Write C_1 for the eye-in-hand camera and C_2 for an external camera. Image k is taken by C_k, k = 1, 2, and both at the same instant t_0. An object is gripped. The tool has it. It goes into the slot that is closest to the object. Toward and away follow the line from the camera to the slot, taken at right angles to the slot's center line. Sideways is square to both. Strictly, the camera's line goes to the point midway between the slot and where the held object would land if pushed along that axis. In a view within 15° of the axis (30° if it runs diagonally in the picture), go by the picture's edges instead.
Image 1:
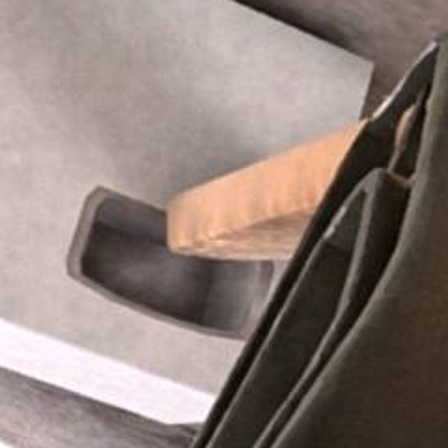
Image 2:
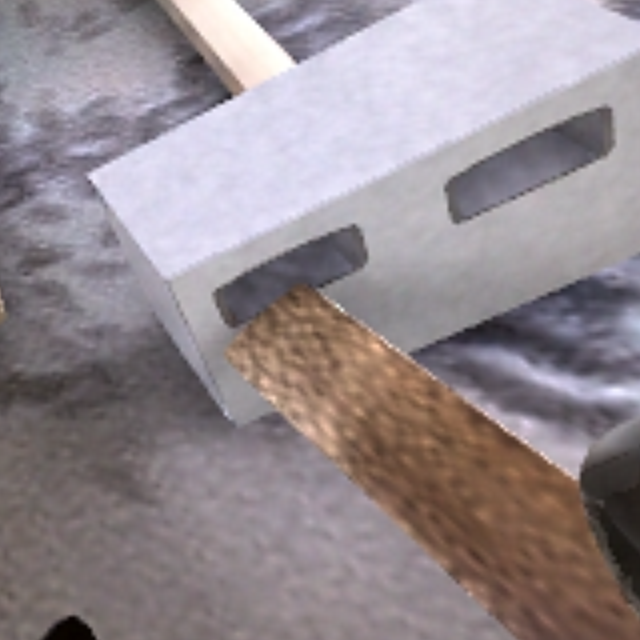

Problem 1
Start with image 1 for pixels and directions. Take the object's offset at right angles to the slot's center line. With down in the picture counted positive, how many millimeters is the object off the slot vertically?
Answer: -2.2 mm
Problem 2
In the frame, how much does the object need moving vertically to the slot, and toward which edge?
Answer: 2.2 mm, toward the bottom edge
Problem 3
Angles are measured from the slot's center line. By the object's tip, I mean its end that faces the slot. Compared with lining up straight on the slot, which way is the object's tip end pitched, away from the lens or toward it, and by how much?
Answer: Away from the lens, 9°
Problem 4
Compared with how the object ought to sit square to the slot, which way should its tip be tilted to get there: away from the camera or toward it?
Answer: Toward it
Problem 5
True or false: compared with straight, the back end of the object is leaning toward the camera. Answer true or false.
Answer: true
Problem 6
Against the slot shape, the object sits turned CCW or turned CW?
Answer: CCW
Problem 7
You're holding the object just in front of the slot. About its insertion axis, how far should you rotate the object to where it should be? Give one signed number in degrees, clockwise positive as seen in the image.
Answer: +18°
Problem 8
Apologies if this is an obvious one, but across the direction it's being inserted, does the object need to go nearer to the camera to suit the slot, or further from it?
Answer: nearer
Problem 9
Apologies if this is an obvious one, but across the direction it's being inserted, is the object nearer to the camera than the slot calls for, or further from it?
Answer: further
